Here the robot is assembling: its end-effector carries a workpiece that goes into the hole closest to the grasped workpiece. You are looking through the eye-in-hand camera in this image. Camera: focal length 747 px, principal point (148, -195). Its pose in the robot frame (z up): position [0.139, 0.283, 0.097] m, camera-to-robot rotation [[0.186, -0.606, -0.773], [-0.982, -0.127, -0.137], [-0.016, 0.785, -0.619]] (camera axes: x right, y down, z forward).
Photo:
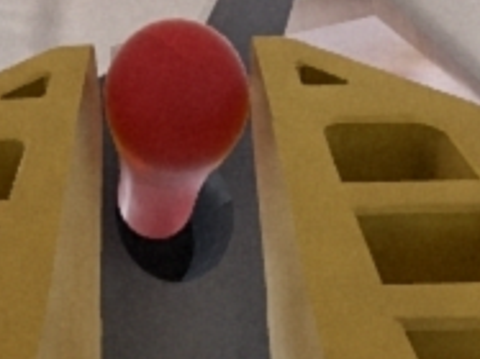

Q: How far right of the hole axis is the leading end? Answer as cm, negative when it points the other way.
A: -0.39
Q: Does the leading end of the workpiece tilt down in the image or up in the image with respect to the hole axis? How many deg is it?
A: Down, 7 degrees
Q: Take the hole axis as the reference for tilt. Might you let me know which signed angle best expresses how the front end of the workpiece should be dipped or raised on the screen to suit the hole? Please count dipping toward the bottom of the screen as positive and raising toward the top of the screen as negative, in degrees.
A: -7°
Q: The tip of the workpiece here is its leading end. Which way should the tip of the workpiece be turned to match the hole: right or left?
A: Left
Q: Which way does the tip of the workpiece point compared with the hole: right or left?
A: Right
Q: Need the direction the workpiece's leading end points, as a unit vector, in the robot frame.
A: [-0.98, -0.12, 0.12]
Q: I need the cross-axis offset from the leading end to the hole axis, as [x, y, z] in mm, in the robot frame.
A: [0.0, -3.9, 0.6]
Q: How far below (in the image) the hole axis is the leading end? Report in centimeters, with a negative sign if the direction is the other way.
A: -0.07
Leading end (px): (155, 197)
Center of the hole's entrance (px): (175, 211)
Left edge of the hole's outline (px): (115, 209)
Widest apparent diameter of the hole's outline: 137 px
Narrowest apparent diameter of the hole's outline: 118 px
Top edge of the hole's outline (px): (174, 146)
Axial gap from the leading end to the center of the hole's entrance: 0.50 cm
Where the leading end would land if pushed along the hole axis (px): (148, 204)
